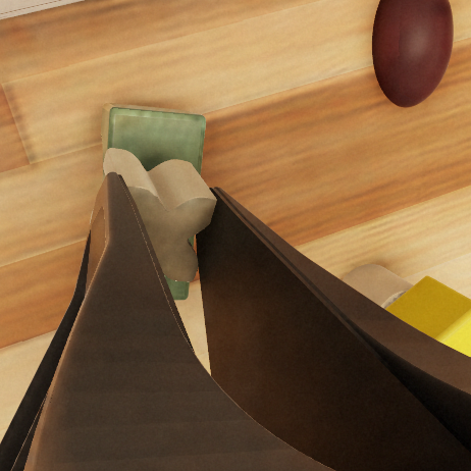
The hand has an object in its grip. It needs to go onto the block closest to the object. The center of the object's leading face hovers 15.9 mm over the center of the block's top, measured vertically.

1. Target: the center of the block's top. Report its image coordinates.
x=152, y=210
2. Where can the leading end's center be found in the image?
x=140, y=194
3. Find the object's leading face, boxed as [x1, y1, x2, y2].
[87, 146, 192, 236]
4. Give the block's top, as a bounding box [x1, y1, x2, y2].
[97, 107, 207, 302]
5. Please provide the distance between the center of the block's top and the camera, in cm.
17.1 cm
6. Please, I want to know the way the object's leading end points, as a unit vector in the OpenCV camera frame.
[-0.31, -0.43, 0.85]
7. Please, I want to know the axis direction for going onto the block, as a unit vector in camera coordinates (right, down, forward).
[-0.28, -0.23, 0.93]
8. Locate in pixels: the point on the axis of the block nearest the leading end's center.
x=161, y=224
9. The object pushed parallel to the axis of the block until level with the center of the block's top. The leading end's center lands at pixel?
x=133, y=183
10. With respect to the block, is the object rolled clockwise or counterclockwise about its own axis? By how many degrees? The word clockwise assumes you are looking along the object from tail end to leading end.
7° clockwise
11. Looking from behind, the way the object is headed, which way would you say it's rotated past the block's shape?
Clockwise.
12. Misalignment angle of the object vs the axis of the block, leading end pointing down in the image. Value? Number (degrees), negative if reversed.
-12
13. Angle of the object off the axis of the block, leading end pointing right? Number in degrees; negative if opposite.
-2
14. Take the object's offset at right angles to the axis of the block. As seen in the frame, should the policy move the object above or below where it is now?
Below
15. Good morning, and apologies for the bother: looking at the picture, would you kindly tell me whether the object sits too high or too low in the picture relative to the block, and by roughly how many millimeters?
Too high, by 9 mm
